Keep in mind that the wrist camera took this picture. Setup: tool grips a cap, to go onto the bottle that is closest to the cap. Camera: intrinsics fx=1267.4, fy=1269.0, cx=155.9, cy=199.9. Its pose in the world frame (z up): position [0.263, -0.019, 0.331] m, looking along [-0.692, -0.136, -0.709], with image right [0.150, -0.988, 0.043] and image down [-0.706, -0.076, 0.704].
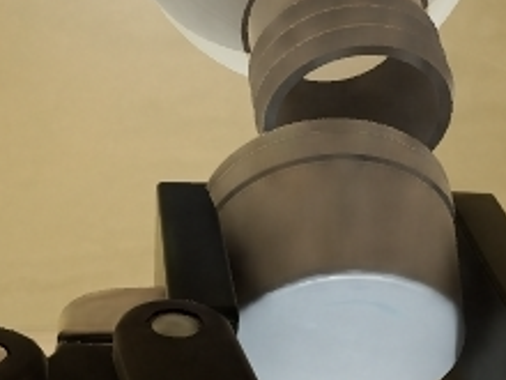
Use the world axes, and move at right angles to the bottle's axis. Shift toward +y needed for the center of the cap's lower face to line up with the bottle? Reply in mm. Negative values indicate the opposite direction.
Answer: -3.7

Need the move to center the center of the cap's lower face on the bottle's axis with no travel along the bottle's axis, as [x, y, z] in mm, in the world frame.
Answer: [8.3, -3.7, 0.0]

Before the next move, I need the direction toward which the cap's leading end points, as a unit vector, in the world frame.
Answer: [0.04, -0.03, -1.00]

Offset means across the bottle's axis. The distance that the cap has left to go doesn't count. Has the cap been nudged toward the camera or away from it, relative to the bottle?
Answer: Away from it

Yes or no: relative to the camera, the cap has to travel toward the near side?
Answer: Yes

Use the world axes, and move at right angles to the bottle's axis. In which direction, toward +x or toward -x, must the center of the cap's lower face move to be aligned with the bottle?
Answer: +x

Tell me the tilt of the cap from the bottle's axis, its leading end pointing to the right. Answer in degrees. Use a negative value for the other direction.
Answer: 3

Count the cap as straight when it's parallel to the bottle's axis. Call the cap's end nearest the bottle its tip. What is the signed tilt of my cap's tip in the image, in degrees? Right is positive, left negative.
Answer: 3°

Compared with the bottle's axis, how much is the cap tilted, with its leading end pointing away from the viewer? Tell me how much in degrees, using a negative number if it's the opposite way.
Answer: -1
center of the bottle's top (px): [357, 120]
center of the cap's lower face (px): [323, 207]
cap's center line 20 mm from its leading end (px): [339, 329]
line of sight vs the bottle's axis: 43 degrees
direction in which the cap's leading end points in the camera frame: [-0.01, -0.73, 0.68]
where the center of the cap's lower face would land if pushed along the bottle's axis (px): [315, 163]
